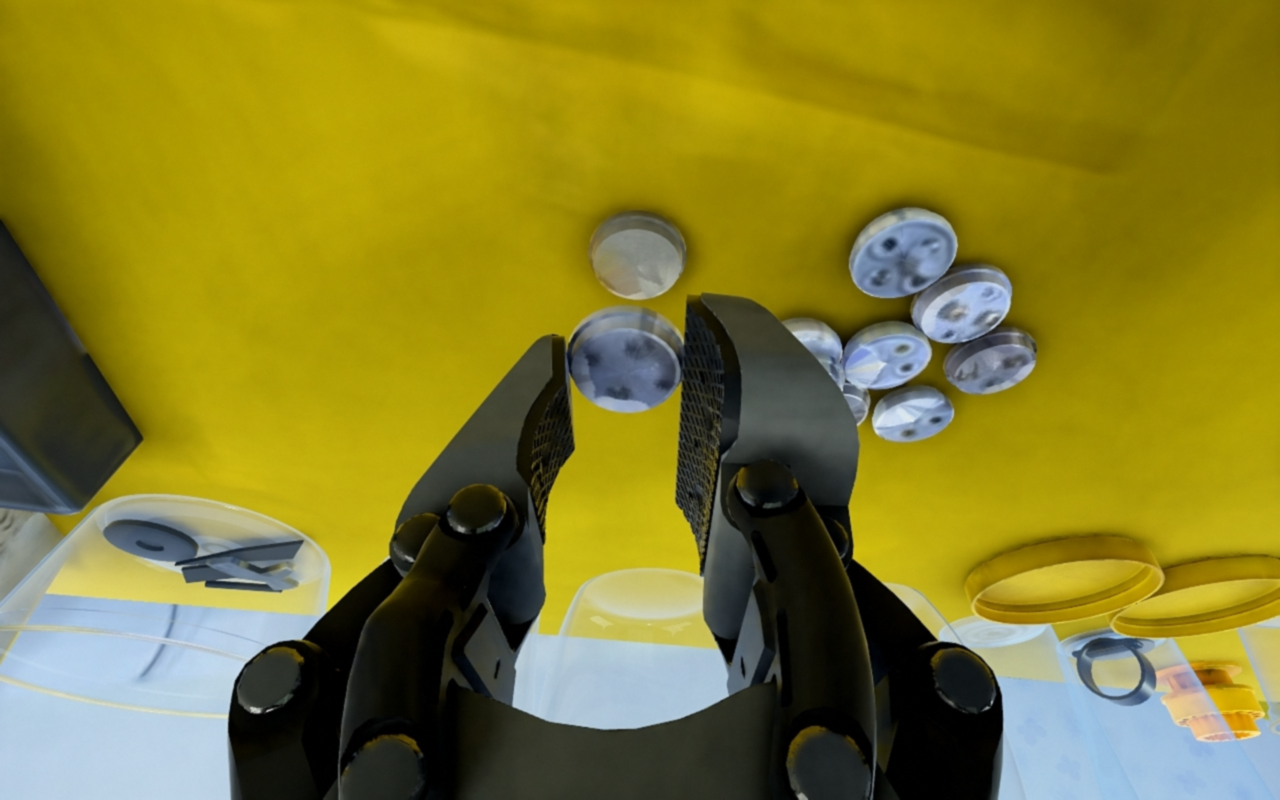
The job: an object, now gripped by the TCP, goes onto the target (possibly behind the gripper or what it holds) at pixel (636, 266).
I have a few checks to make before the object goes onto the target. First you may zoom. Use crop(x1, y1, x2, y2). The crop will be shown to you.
crop(410, 90, 770, 450)
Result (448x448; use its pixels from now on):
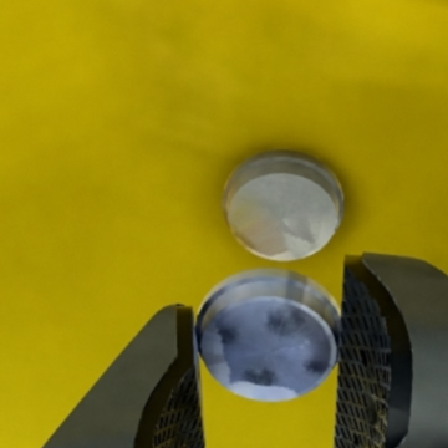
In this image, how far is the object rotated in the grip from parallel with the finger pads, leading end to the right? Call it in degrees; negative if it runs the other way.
+2
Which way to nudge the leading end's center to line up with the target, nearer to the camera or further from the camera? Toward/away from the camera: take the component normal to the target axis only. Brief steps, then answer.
Leading end at (270, 328), target at (282, 219)
Gap along the axis ≈ 36.1 mm
Pushed straight on, it lands at (275, 201)
Its miss has a component of 18.1 px nearer to the camera
Scale that way ≈ 3.91 px/mm
Offset = 18.1 / 3.91 = 4.6 mm
Final answer: Further
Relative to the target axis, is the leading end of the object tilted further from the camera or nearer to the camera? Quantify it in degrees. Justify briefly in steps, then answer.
If it were straight, the object would be seen about 46° from end-on
It's seen about 38° from end-on
Its tail end leans 46 - 38 = 8° nearer to the camera, so its leading end points further from the camera
Final answer: 8° further
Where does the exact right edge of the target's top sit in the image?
(337, 222)
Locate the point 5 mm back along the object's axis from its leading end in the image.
(268, 346)
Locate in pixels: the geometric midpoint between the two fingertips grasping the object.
(269, 315)
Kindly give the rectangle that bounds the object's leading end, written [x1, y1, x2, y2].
[196, 266, 343, 383]
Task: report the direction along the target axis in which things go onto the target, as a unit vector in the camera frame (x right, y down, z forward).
[0.02, -0.77, 0.63]
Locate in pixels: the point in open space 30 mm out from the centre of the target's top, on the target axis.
(279, 322)
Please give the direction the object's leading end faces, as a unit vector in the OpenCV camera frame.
[0.03, -0.67, 0.74]
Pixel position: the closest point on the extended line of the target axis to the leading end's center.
(278, 346)
